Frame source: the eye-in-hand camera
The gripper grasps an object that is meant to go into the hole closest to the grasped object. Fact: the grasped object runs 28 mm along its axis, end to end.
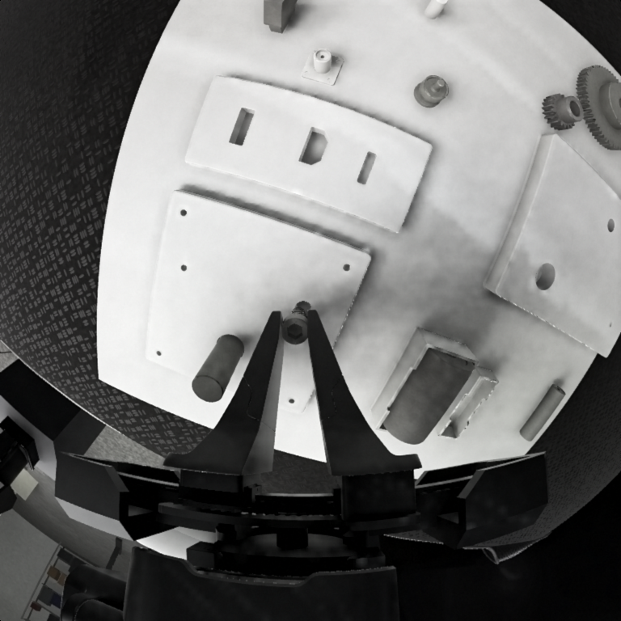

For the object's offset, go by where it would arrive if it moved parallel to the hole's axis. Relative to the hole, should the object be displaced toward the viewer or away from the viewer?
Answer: Toward the viewer

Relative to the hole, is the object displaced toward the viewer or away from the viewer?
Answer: Away from the viewer

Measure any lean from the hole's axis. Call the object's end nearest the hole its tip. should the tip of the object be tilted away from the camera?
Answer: no

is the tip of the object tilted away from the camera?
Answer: yes
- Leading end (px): (298, 314)
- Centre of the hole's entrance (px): (303, 309)
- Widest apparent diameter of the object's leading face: 15 px
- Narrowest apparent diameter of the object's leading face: 15 px
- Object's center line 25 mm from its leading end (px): (295, 329)
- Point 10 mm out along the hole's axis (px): (302, 316)
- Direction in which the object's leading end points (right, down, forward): [0.02, -0.26, 0.97]
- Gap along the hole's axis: 0.6 mm
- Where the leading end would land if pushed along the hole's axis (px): (298, 313)
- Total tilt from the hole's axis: 6.8°
